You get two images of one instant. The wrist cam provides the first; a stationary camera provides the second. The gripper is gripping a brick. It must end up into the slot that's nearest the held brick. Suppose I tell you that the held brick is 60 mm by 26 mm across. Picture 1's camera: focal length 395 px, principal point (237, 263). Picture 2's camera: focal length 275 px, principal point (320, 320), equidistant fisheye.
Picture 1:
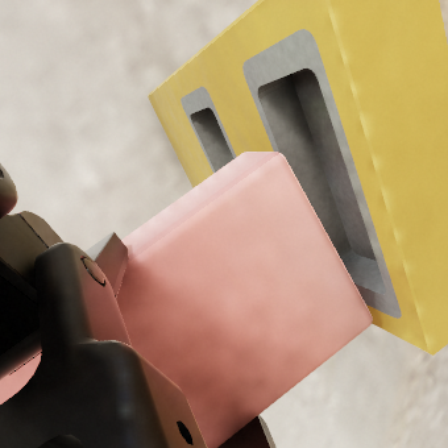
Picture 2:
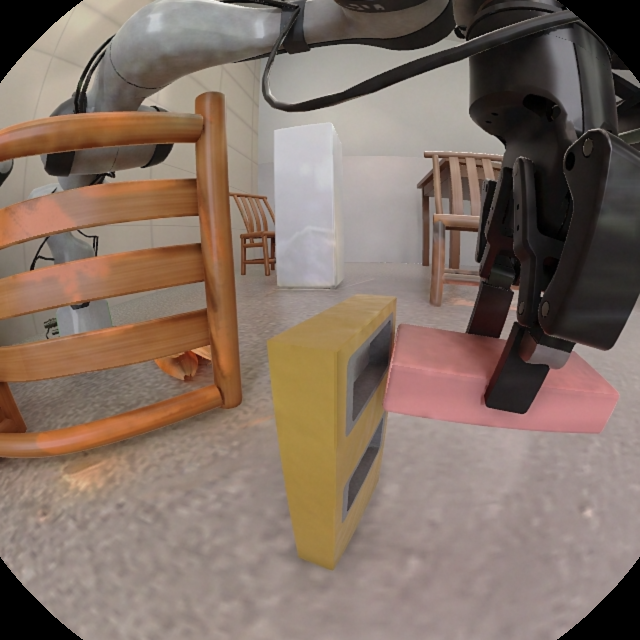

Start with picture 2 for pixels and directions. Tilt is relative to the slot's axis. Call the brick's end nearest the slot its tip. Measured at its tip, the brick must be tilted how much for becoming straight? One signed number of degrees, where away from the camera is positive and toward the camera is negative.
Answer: +9°
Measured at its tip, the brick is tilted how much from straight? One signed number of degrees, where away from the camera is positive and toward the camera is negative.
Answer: -9°
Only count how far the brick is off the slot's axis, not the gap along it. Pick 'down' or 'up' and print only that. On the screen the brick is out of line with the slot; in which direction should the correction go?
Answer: down
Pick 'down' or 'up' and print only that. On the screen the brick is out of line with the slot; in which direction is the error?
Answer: up
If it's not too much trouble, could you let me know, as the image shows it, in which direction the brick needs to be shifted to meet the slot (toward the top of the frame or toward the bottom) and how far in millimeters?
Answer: Toward the bottom of the frame, 2.8 mm
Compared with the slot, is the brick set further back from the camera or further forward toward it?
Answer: Further back
